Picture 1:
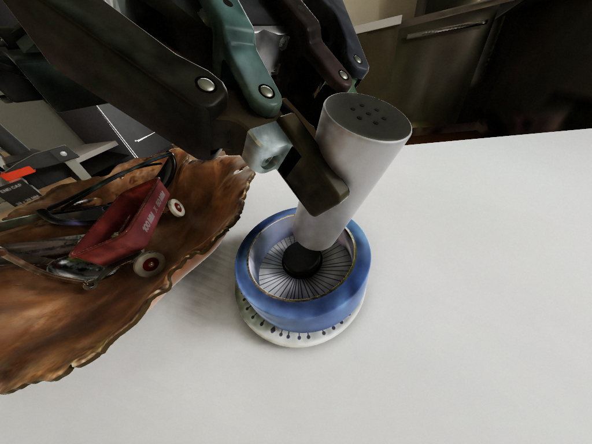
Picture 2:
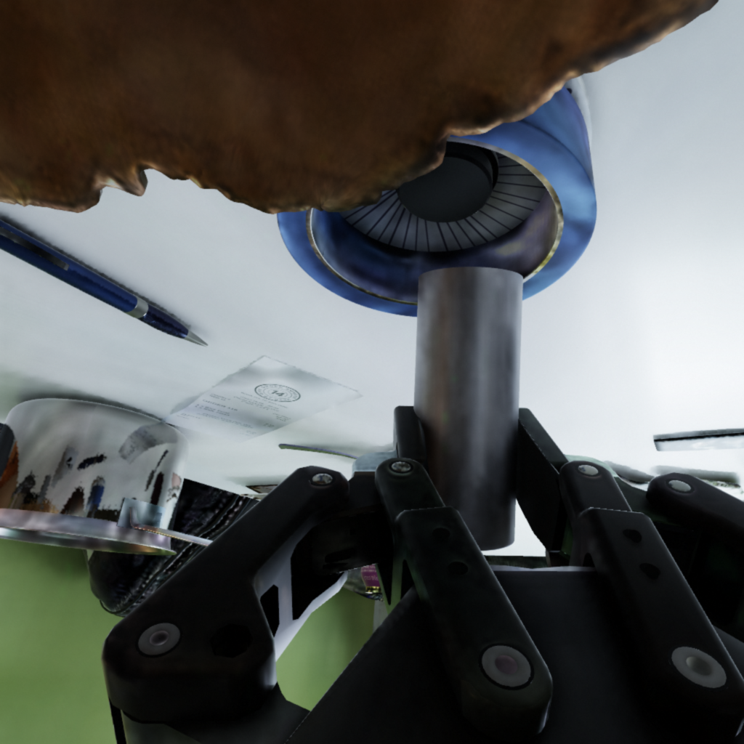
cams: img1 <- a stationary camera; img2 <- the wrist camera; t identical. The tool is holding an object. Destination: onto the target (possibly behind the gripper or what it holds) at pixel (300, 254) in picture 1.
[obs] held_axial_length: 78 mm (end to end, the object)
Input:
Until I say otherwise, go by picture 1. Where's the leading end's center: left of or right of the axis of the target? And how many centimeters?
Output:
1.4 cm right

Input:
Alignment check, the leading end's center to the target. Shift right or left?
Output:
Left

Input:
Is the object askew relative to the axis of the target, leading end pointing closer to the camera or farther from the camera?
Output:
Farther

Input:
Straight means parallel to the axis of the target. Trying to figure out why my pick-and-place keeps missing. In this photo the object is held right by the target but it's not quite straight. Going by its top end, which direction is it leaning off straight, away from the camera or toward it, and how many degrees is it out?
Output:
Toward the camera, 16°

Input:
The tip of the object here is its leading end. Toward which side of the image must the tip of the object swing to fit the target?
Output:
Right

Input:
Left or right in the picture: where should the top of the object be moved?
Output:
Left
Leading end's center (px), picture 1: (314, 229)
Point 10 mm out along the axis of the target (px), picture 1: (298, 246)
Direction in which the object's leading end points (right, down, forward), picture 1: [-0.15, 0.54, 0.83]
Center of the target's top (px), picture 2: (443, 192)
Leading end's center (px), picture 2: (469, 278)
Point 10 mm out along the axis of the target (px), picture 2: (443, 217)
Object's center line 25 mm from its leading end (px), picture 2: (467, 360)
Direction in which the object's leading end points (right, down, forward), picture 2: [0.04, -1.00, 0.03]
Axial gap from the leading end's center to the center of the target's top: 2.5 cm
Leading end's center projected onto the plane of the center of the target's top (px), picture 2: (470, 215)
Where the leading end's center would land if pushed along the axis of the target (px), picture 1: (317, 251)

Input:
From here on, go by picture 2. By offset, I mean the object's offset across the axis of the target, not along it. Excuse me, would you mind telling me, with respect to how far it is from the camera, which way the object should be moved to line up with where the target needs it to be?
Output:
Nearer the camera

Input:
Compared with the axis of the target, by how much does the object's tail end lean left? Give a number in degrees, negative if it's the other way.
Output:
1
